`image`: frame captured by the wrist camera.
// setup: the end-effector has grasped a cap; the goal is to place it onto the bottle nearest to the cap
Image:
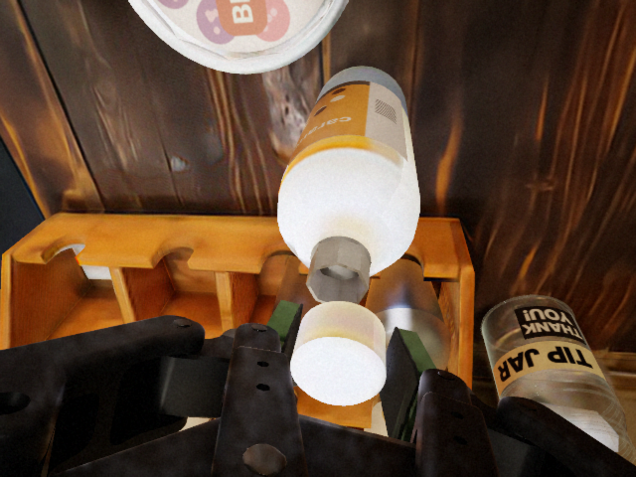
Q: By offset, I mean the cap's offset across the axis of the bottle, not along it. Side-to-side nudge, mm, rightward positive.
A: -4.4 mm
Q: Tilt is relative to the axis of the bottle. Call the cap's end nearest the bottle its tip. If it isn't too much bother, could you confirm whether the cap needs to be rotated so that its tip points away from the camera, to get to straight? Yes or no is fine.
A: No
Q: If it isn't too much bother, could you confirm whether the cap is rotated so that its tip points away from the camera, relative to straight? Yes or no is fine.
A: Yes
